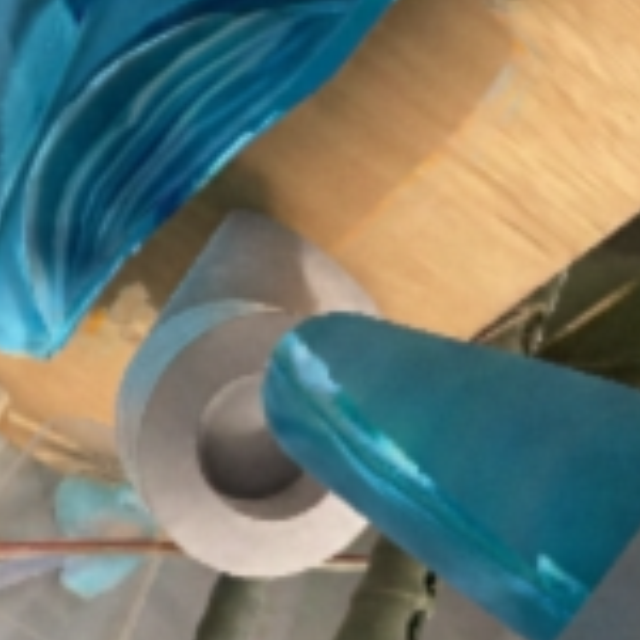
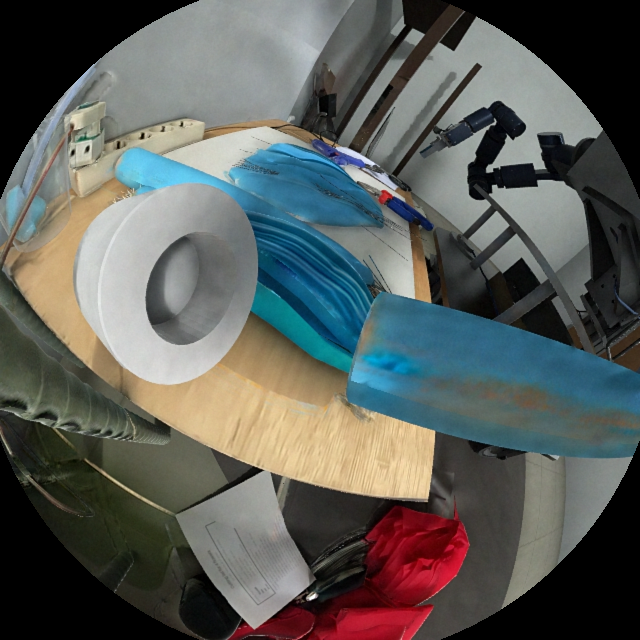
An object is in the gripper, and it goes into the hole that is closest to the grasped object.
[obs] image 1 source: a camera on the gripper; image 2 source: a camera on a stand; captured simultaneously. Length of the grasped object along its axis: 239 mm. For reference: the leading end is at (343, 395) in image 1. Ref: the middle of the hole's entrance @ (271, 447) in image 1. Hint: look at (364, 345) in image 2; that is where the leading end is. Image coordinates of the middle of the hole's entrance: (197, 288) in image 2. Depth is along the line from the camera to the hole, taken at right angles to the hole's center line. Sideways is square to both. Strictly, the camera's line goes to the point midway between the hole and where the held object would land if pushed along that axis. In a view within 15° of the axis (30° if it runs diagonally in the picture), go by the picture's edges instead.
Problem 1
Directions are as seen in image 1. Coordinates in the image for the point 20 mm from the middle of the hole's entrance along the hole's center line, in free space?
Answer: (292, 462)

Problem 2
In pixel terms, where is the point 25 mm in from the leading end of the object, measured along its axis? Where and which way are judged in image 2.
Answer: (439, 366)

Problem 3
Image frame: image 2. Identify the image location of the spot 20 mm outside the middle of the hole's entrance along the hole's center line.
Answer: (239, 302)

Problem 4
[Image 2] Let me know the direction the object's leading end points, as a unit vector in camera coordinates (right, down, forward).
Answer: [-0.91, -0.25, 0.33]

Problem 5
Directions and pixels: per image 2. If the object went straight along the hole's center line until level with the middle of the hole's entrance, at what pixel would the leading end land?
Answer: (233, 304)

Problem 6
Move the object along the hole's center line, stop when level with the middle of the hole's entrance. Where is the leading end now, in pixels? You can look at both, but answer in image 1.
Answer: (276, 365)

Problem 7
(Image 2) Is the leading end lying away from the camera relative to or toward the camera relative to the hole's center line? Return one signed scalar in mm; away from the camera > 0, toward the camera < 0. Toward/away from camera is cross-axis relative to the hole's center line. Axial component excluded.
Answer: 21.3

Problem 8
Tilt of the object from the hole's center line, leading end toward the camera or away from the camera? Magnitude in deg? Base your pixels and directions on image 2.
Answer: away, 1 degree

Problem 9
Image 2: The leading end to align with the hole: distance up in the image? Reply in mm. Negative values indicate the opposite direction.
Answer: 1.4

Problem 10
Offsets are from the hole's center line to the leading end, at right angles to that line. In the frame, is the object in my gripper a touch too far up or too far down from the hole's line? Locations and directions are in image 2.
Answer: down
